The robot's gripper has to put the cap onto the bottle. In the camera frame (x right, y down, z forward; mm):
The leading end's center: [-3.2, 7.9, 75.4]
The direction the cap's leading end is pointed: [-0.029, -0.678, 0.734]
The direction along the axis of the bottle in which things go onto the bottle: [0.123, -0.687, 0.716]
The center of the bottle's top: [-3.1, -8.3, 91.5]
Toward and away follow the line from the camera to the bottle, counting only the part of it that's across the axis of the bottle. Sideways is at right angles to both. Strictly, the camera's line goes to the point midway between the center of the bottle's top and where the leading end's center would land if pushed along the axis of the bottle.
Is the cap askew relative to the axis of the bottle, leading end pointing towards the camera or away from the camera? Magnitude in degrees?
away, 2.6°
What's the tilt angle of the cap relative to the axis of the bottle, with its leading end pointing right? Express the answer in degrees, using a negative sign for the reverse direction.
-8.4
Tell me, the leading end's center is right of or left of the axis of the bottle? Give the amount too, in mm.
right, 3 mm
